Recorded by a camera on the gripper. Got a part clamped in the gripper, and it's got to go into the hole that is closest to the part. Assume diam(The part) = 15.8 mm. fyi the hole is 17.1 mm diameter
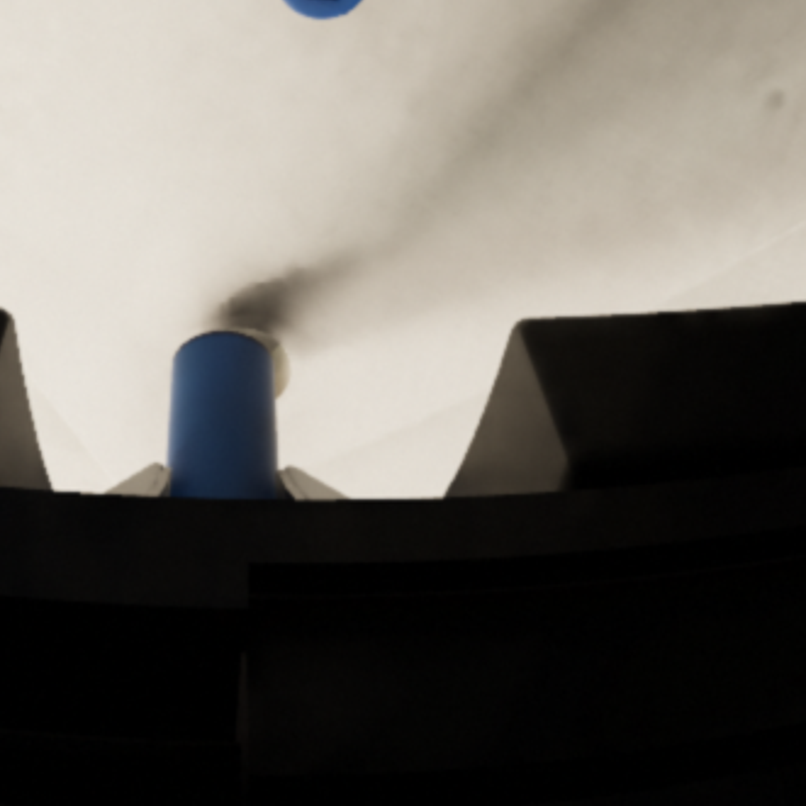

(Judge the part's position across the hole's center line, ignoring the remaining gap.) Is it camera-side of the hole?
Yes.

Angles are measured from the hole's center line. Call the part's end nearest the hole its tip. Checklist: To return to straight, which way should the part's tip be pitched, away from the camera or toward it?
The tip should be pitched 7° away from the camera.

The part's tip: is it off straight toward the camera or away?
Toward, by 7°.

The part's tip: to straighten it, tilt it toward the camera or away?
Away, by 7°.

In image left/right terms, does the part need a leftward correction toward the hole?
No

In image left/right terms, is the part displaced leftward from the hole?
Yes
